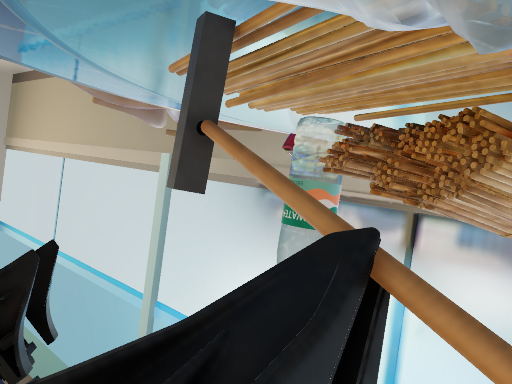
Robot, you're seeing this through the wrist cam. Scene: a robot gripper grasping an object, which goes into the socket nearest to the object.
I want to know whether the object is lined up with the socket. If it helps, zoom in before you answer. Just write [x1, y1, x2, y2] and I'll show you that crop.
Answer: [150, 80, 250, 180]
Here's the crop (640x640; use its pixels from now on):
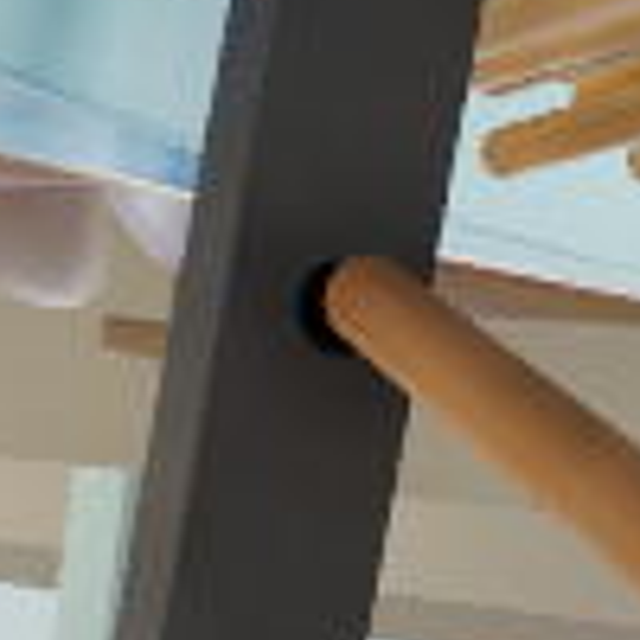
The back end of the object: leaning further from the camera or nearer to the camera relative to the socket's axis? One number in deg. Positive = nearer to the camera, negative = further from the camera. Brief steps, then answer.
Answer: Leading end at (367, 298)
50 mm back along its center line: (532, 431)
If it were straight, that would be at (587, 260)
The difference has a component of 76.6 px nearer to the camera
At about 14.48 px/mm, that's 76.6 / 14.48 = 5.3 mm
Its back end leans asin(5.3 / 50) = 6° that way, so its leading end points further from the camera
Answer: +6
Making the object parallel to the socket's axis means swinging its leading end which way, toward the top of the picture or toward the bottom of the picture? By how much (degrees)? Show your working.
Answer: Leading end at (367, 298)
50 mm back along its center line: (532, 431)
If it were straight, that would be at (587, 260)
The difference has a component of 158.8 px toward the bottom of the picture
At about 15.54 px/mm, that's 158.8 / 15.54 = 10.2 mm
Its back end leans asin(10.2 / 50) = 12° that way, so its leading end points toward the top of the picture
Answer: Down, 12°
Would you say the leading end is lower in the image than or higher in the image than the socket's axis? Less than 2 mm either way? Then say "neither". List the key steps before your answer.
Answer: Leading end at (367, 298), socket at (344, 307)
Gap along the axis ≈ 4.1 mm
Pushed straight in, it lands at (353, 301)
Its miss has a component of 4.8 px toward the top of the picture
Scale that way ≈ 12.48 px/mm
Offset = 4.8 / 12.48 = 0.4 mm
Answer: neither
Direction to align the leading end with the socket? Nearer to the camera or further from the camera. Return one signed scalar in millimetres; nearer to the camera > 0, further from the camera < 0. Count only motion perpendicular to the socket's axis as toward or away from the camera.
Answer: +0.8
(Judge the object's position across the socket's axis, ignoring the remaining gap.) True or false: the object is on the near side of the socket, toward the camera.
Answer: False
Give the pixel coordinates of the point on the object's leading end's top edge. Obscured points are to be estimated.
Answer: (361, 254)
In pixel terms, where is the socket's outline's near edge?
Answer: (297, 315)
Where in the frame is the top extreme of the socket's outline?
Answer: (335, 258)
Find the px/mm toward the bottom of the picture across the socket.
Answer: 12.5
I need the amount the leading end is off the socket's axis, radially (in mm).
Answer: 0.9 mm
